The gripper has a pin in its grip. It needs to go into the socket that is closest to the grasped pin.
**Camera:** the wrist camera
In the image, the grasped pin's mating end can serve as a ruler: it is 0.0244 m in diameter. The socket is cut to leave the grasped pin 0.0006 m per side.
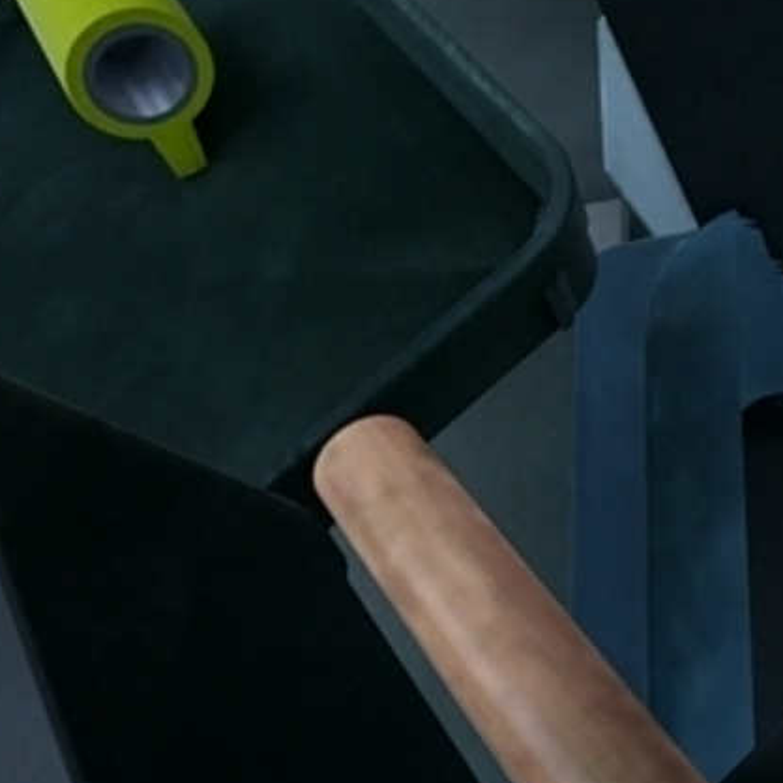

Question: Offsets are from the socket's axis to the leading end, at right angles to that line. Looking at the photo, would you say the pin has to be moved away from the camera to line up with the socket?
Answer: No
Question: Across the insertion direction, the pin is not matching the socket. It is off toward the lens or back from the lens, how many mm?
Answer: Back from the lens, 1.6 mm.
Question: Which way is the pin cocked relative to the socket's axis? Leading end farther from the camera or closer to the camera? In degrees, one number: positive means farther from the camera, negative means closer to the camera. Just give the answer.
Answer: 7
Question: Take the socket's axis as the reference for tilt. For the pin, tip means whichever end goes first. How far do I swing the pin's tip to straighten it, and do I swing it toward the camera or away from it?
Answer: 7°, toward the camera
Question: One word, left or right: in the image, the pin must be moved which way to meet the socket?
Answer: right
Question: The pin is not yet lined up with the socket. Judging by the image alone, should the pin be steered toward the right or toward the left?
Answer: Toward the right
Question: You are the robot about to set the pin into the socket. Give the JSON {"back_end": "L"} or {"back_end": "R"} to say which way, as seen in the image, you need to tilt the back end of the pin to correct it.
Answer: {"back_end": "L"}
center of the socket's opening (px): (142, 76)
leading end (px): (362, 456)
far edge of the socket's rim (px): (163, 111)
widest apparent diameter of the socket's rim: 94 px
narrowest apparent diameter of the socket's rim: 83 px
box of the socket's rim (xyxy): [94, 33, 188, 116]
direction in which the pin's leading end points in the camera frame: [-0.58, -0.61, 0.54]
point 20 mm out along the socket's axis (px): (166, 115)
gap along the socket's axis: 147.6 mm
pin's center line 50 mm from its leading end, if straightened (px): (476, 645)
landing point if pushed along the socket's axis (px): (139, 83)
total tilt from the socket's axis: 9 degrees
